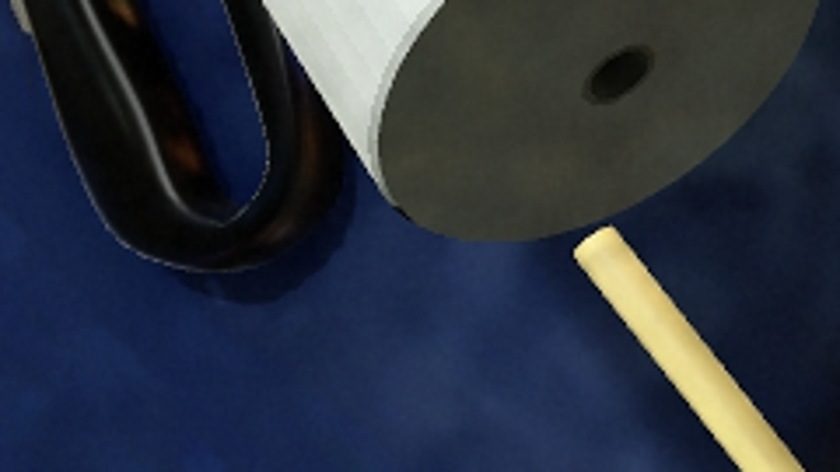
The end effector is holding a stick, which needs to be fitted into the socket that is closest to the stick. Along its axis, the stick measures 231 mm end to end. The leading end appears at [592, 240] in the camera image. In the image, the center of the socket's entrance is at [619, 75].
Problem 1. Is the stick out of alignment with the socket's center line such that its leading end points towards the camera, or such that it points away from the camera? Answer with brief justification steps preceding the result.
If it were straight, the stick would be seen about 62° from end-on
It's seen about 77° from end-on
Its rear end leans 77 - 62 = 15° away from the camera, so its leading end points towards the camera
=> towards
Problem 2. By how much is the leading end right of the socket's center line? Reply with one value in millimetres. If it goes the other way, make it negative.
-9.3
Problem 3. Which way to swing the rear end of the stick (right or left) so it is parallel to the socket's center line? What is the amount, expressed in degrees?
left, 3°
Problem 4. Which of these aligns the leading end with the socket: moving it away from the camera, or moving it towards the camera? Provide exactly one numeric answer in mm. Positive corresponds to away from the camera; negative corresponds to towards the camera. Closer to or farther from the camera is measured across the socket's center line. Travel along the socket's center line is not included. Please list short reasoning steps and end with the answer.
Leading end at [592, 240], socket at [619, 75]
Gap along the axis ≈ 8.6 mm
Pushed straight in, it lands at [539, 164]
Its miss has a component of 29.2 px away from the camera
Scale that way ≈ 6.9 px/mm
Offset = 29.2 / 6.9 = 4.2 mm
=> -4.2
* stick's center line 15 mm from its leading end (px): [710, 386]
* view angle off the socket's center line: 56°
